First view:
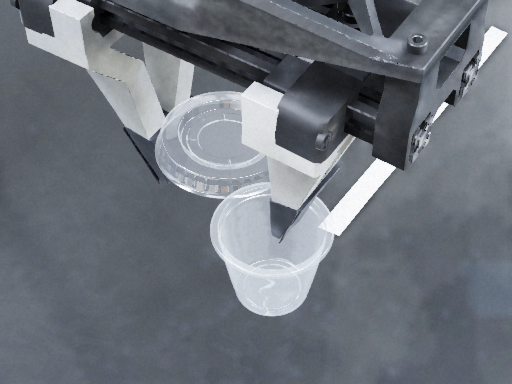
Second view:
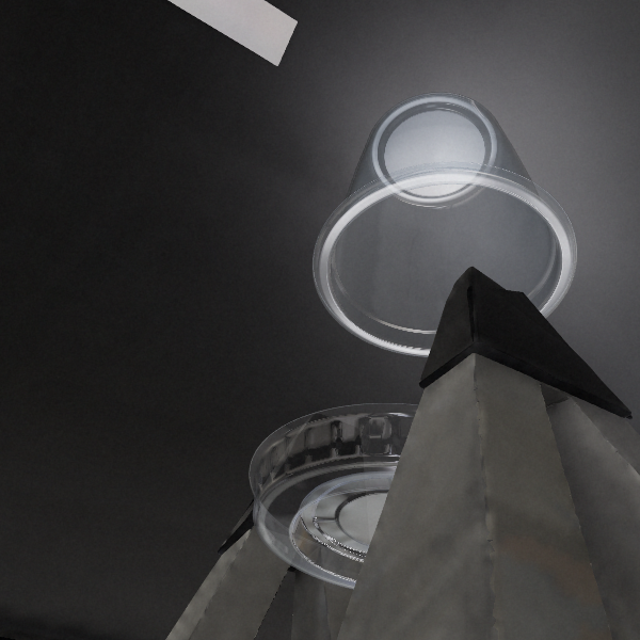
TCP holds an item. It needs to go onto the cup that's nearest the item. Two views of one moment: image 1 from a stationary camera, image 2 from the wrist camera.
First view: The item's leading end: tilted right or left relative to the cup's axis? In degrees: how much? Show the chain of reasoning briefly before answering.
Leading end at (226, 149)
10 mm back along its center line: (226, 126)
If it were straight, that would be at (225, 127)
The difference has a component of 1.1 px right
At about 3.07 px/mm, that's 1.1 / 3.07 = 0.4 mm
Its back end leans asin(0.4 / 10) = 2° that way, so its leading end points left
So: 2° left
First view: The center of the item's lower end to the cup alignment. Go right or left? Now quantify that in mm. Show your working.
Leading end at (226, 149), cup at (272, 226)
Gap along the axis ≈ 31.9 mm
Pushed straight on, it lands at (228, 211)
Its miss has a component of 43.5 px left
Scale that way ≈ 2.84 px/mm
Offset = 43.5 / 2.84 = 15.3 mm
So: 15.3 mm right
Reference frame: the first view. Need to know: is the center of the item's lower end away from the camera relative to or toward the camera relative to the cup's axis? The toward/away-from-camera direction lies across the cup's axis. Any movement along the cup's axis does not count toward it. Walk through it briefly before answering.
The first view: leading end at (226, 149), cup at (272, 226)
The second view: leading end at (400, 495), cup at (442, 278)
Let g be the gap along the axis, d the offset away from the first view's camera, and s the offset to the right in the first view
s ≈ -15.3 mm
In the first view it looks 25.6 mm out along the axis: 0.64 g + 0.76 d + 0.02 s = 25.6
In the second view it looks -8.6 mm across the axis (right is positive): -0.99 d + 0.11 s = -8.6
Solving: g = 32.2 mm, d = 7.0 mm
So: Away
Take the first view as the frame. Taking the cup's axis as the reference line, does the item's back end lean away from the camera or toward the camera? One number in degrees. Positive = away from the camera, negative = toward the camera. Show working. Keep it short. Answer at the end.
If it were straight, the item would be seen about 44° from end-on
It's seen about 47° from end-on
Its back end leans 47 - 44 = 3° away from the camera, so its leading end points toward the camera
So: 3
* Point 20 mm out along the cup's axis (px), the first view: (272, 188)
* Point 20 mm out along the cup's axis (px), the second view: (448, 374)
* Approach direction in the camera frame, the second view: [0.05, -0.77, 0.64]
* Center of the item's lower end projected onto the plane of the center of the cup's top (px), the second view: (399, 337)
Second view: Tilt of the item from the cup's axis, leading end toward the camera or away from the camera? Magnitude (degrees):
2° away
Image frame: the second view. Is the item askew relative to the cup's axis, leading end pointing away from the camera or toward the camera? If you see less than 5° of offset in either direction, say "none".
none
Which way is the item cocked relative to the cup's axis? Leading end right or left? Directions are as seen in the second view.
Right
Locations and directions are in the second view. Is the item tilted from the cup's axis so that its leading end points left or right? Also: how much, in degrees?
3° right
